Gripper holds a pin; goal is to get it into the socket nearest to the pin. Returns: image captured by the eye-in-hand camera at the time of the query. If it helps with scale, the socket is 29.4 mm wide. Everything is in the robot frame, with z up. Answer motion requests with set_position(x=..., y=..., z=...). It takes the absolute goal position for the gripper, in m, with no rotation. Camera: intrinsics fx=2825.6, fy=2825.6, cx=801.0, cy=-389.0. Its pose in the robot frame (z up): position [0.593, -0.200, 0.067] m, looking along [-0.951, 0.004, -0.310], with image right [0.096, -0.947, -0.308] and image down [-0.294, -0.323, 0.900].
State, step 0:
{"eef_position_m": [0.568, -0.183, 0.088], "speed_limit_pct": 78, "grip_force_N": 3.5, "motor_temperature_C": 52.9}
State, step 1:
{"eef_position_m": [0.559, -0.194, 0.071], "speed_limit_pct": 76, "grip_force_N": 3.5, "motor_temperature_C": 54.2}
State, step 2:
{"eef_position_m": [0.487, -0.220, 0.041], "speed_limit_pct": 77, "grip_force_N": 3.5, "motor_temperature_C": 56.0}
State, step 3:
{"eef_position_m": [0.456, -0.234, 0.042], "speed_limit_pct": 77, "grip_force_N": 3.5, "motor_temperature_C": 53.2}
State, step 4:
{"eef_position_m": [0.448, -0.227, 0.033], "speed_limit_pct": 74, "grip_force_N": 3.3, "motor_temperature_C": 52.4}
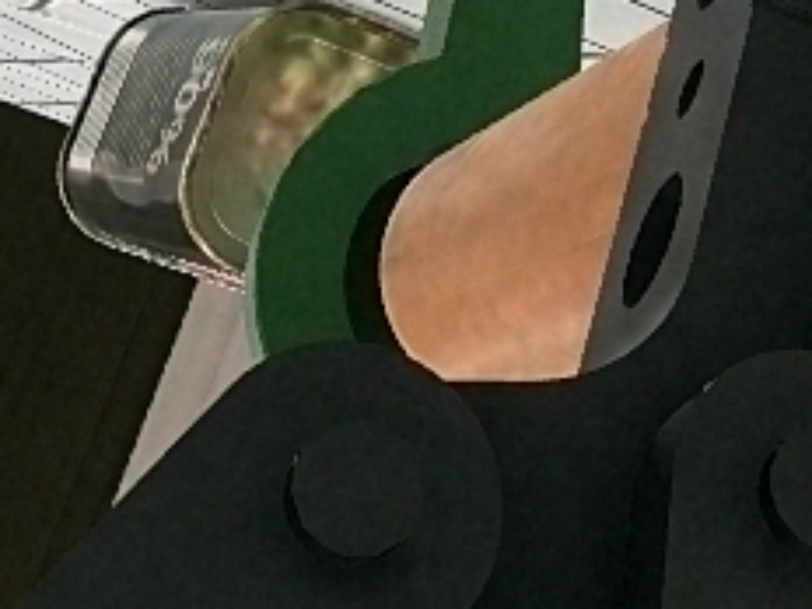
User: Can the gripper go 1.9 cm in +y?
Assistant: set_position(x=0.448, y=-0.208, z=0.033)
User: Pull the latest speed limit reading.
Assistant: 74%
